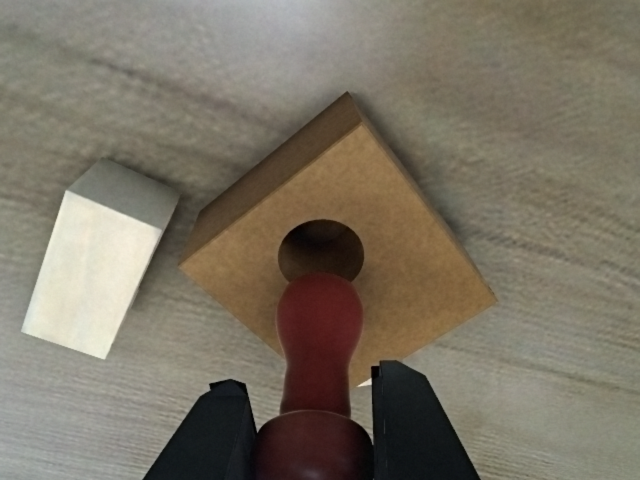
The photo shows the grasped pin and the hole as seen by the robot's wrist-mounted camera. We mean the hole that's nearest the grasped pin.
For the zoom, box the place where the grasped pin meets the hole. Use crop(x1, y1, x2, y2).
crop(120, 100, 500, 480)
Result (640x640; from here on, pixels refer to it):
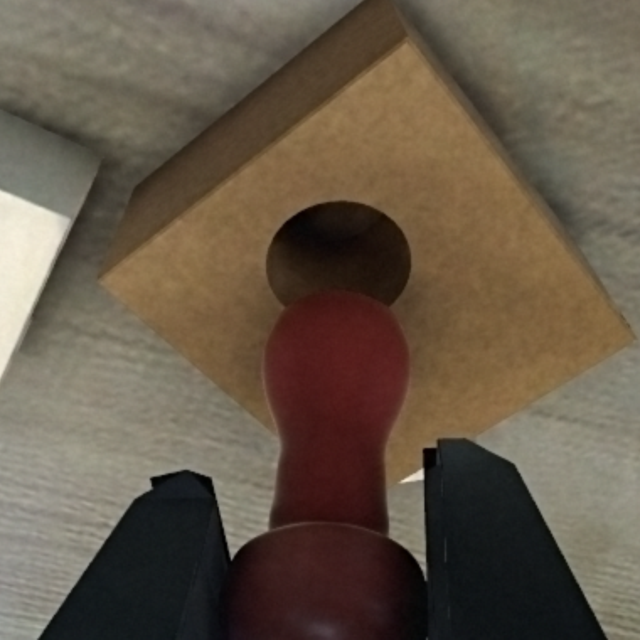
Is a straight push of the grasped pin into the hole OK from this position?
No. Swing the grasped pin's rear end 6° to the right and 12° nearer to the camera, pivoting on its leading end. Shift the grasped pin 1 mm to the right and 9 mm nearer to the camera. Then slide it straight in.
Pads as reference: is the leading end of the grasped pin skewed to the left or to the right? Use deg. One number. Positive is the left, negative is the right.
-1
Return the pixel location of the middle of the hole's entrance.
[338, 266]
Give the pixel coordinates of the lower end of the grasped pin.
[338, 334]
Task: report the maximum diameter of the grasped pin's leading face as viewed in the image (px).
132
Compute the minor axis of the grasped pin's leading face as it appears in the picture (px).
87
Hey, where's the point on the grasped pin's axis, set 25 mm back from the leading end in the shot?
[332, 458]
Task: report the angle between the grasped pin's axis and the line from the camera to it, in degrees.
49
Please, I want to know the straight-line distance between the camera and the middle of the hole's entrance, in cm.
14.1 cm
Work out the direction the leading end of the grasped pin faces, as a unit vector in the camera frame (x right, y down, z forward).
[0.04, -0.67, 0.75]
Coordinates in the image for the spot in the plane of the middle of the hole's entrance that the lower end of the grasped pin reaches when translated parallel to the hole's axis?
[336, 308]
